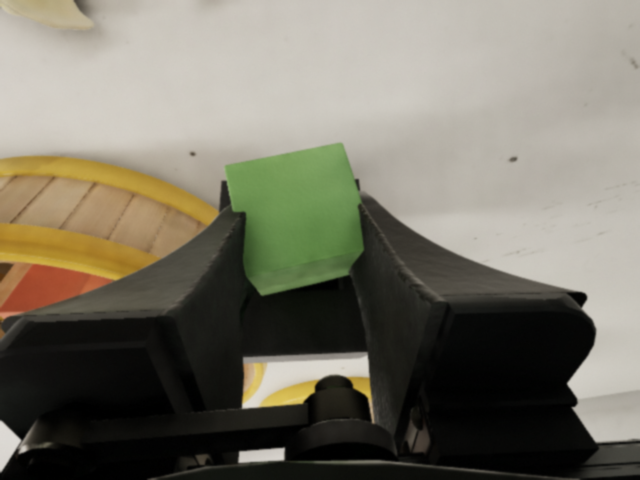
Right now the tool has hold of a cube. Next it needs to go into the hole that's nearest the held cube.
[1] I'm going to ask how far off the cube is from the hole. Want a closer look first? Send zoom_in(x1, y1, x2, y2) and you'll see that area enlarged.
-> zoom_in(200, 150, 420, 370)
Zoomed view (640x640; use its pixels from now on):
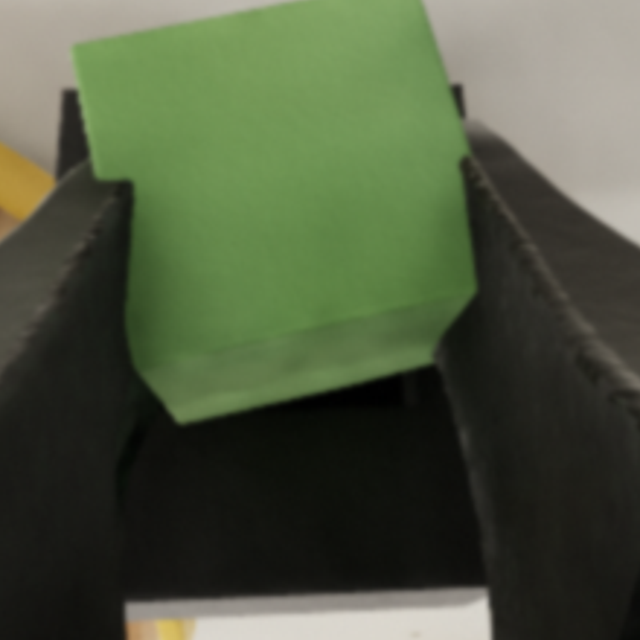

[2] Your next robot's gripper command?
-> Swing the cube's tail end 6° to the far side, pivoting on its leading end. Twist it 13° clockwise, as seen from its tail end. Shift the cube 3.2 mm left. Then slide it straight in.

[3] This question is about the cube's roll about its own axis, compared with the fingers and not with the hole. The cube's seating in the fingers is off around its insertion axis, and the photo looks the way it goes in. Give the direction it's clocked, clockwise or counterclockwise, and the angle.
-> counterclockwise, 13°

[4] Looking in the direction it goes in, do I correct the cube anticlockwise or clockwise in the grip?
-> clockwise
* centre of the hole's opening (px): [260, 269]
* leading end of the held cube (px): [285, 265]
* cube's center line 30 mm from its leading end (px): [278, 173]
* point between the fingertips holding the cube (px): [299, 220]
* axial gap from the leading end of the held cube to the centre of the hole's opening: 1.9 mm
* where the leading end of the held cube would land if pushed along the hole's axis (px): [285, 270]
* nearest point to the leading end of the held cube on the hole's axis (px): [260, 264]
